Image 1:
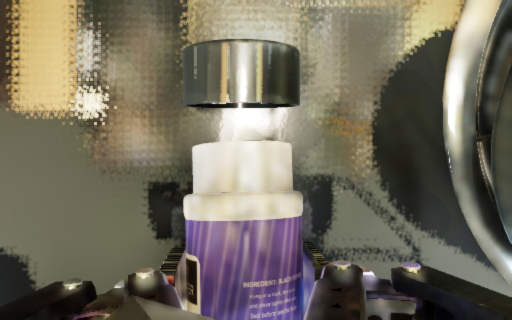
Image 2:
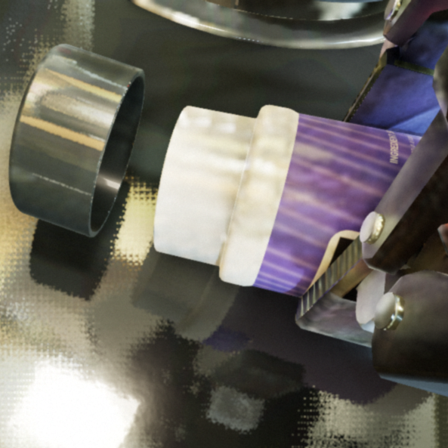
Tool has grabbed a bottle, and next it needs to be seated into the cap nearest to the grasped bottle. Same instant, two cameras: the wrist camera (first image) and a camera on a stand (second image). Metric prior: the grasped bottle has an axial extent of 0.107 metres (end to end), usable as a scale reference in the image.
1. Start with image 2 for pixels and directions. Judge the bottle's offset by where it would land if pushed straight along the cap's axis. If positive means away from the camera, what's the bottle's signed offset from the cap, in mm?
+1.5 mm
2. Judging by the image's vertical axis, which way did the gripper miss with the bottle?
Down
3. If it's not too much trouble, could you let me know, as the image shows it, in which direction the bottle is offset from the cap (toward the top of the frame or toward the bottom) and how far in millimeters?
Toward the bottom of the frame, 1.0 mm
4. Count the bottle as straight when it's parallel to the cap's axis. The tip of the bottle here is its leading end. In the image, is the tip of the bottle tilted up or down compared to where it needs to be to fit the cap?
down
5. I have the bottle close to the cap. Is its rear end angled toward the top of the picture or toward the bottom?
Top
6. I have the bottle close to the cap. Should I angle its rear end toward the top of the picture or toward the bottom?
Bottom
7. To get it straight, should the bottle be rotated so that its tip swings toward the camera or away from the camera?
Toward the camera
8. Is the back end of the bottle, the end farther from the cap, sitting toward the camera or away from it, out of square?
Toward the camera
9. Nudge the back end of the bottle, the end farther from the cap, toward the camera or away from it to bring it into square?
Away from it
